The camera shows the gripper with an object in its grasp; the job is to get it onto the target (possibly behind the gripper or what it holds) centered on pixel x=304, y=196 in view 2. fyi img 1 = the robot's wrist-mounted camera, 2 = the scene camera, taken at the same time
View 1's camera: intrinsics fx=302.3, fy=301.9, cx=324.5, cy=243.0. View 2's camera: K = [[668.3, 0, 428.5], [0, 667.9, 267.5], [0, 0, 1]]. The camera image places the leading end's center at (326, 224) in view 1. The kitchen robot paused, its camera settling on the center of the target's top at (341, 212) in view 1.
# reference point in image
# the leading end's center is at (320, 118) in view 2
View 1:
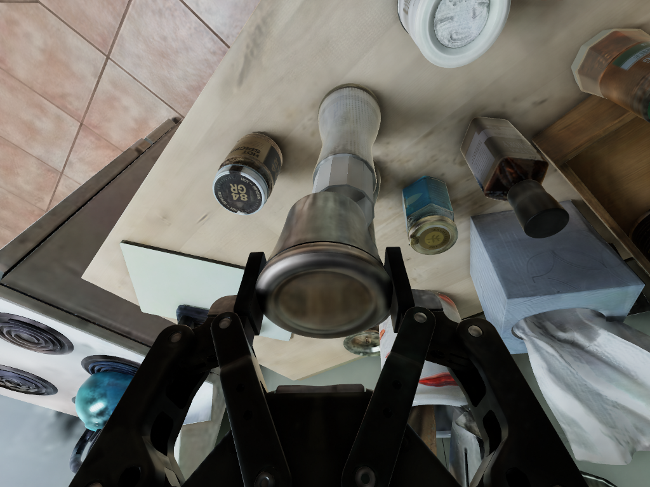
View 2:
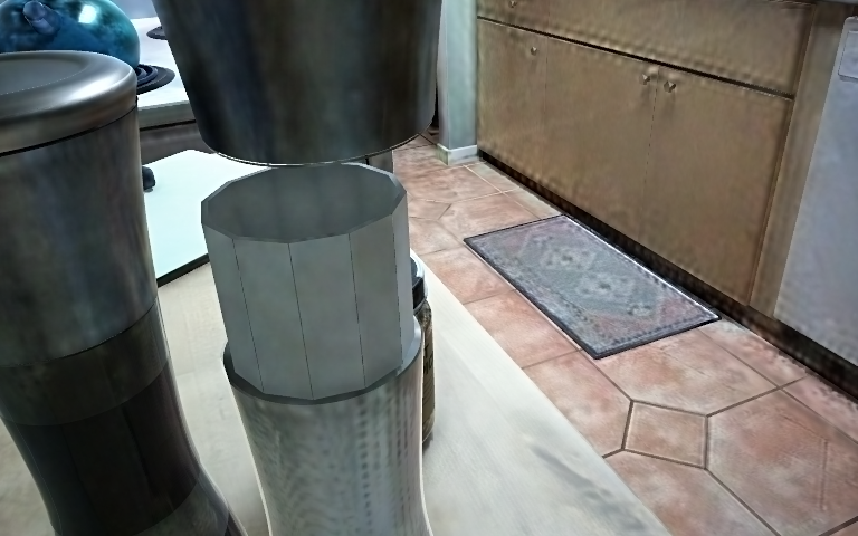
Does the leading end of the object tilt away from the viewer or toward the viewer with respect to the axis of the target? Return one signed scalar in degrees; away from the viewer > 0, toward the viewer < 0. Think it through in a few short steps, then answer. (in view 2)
If it were straight, the object would be seen about 74° from end-on
It's seen about 69° from end-on
Its back end leans 74 - 69 = 5° toward the viewer, so its leading end points away from the viewer
So: 5
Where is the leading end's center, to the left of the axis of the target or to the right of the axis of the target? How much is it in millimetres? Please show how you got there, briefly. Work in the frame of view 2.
Leading end at (320, 118), target at (304, 196)
Gap along the axis ≈ 14.1 mm
Pushed straight on, it lands at (327, 181)
Its miss has a component of 25.3 px to the right
Scale that way ≈ 4.7 px/mm
Offset = 25.3 / 4.7 = 5.4 mm
So: Right, 5.4 mm
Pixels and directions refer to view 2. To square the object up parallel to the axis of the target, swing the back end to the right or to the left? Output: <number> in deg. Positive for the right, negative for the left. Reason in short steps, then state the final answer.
Leading end at (320, 118)
20 mm back along its center line: (306, 20)
If it were straight, that would be at (308, 18)
The difference has a component of 1.7 px to the left
At about 5.19 px/mm, that's 1.7 / 5.19 = 0.3 mm
Its back end leans asin(0.3 / 20) = 1° that way, so its leading end points to the right
So: 1
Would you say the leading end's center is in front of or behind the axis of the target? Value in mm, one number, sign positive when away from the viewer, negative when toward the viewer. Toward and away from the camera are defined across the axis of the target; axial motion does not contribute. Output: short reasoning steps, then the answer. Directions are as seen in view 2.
View 2: leading end at (320, 118), target at (304, 196)
View 1: leading end at (326, 224), target at (341, 212)
Let g be the gap along the axis, d the offset away from view 2's camera, and s the offset to the right in view 2
s ≈ 5.4 mm
In view 2 it looks 15.7 mm out along the axis: 0.92 g + 0.38 d - 0.01 s = 15.7
In view 1 it looks -9.0 mm across the axis (right is positive): -0.82 d - 0.57 s = -9.0
Solving: g = 14.1 mm, d = 7.2 mm
So: 7.2
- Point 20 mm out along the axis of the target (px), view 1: (340, 232)
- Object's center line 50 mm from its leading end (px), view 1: (324, 286)
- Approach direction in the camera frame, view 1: [0.09, -0.68, 0.73]
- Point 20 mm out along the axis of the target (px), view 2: (290, 102)
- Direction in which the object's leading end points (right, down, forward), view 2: [0.04, 0.83, 0.56]
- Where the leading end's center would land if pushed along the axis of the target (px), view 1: (327, 211)
